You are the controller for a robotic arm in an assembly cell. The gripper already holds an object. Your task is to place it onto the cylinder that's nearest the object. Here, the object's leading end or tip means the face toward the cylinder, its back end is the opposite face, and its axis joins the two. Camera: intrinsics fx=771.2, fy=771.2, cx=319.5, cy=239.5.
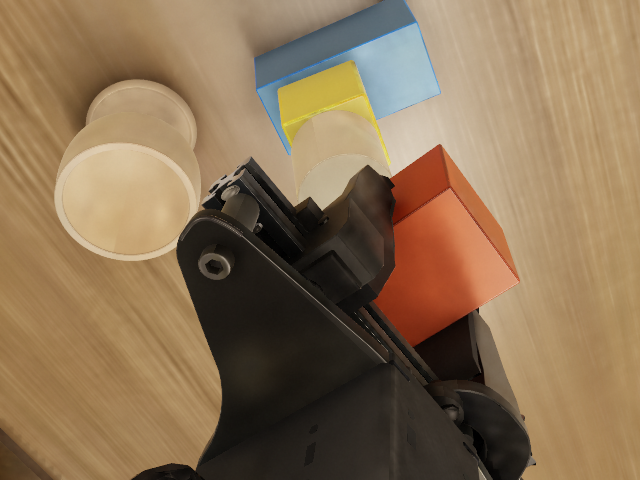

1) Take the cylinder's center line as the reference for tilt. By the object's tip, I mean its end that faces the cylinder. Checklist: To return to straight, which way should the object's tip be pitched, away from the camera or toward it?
The tip should be pitched 12° toward the camera.
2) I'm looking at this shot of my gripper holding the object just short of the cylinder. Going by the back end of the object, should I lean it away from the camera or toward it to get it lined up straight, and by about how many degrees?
Away from the camera, 12°
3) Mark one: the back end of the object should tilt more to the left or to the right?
right
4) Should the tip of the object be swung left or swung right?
It should be swung left.
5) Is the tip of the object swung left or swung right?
It's swung right.
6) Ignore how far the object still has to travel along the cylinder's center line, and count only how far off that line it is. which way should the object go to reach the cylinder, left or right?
left
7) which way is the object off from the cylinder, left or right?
right
